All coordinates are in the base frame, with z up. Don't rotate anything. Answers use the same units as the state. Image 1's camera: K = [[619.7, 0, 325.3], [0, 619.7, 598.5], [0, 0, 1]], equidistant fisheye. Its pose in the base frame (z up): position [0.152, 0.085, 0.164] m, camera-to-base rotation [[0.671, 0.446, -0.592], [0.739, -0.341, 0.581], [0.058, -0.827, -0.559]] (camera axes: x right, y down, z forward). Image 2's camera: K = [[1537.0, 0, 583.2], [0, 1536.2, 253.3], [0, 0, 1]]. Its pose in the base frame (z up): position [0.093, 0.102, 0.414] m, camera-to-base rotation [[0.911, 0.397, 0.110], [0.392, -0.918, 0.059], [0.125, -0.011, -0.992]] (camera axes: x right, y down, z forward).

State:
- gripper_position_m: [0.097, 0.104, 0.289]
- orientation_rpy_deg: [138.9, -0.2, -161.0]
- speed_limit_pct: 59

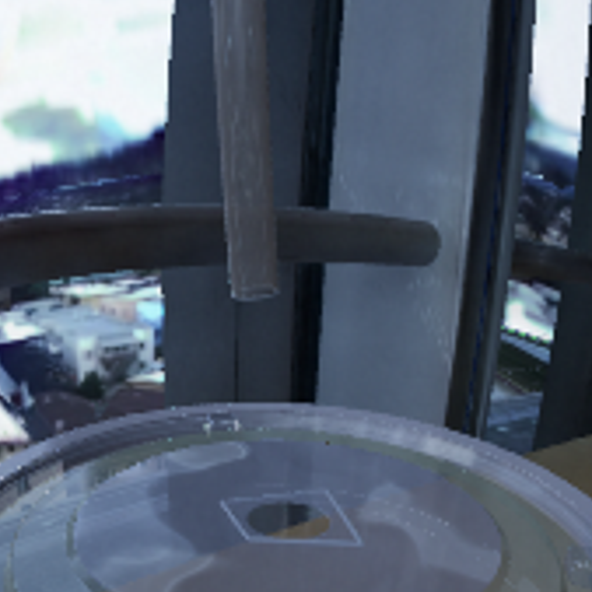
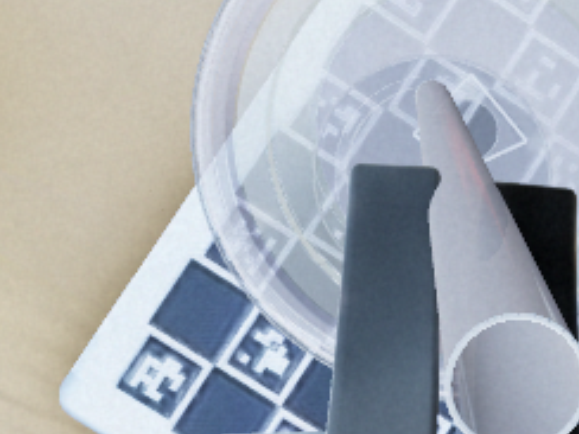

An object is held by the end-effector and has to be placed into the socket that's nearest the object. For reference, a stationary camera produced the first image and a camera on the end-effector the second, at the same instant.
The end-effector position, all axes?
[0.097, 0.104, 0.289]
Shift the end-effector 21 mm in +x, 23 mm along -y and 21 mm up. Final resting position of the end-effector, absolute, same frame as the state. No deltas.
[0.118, 0.081, 0.310]
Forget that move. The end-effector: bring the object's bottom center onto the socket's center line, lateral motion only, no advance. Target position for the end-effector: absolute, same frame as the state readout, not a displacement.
[0.105, 0.106, 0.289]
